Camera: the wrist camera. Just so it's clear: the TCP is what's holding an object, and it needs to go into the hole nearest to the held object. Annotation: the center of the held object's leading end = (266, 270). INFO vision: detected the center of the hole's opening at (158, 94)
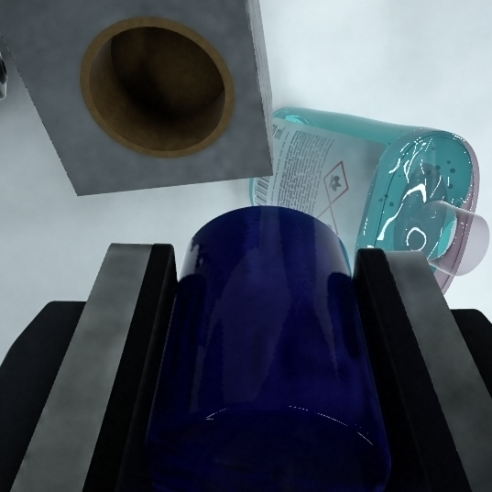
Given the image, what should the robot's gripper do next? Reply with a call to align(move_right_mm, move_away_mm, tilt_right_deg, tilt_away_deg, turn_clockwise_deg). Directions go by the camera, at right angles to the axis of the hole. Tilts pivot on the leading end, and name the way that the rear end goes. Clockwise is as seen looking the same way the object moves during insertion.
align(-21.9, -0.3, 1, 2, 0)
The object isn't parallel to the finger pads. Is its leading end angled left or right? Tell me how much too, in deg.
Right, 1.6°
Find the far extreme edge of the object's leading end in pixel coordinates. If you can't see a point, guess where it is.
(248, 323)
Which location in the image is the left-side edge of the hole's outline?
(89, 79)
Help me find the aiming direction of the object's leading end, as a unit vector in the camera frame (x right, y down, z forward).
[0.01, -0.58, 0.81]
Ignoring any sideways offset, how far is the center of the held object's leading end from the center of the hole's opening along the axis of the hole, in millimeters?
42 mm
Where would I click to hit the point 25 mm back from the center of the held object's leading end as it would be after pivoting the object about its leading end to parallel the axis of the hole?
(264, 467)
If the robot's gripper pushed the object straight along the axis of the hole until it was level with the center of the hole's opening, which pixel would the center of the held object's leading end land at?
(266, 119)
